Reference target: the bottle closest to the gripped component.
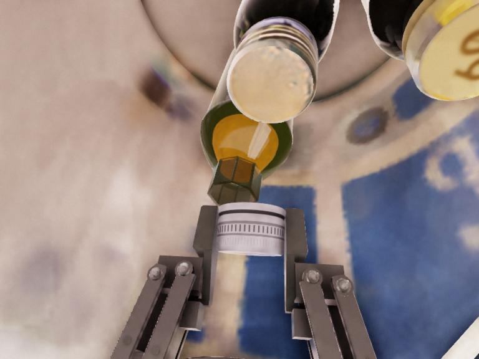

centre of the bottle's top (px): x=232, y=197
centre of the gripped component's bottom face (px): x=251, y=210
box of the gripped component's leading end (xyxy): [219, 202, 285, 216]
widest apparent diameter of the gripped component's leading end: 66 px
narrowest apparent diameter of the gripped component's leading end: 14 px
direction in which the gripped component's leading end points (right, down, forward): [0.06, -0.95, 0.32]
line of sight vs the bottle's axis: 56°
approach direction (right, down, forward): [0.18, -0.76, 0.62]
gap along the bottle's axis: 5.4 mm
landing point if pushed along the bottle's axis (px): x=253, y=200
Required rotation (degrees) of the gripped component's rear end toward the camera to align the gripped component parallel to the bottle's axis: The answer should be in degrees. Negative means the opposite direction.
+20
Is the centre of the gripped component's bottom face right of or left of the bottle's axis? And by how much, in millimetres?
right, 9.7 mm
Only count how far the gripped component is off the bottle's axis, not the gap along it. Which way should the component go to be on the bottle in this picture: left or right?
left
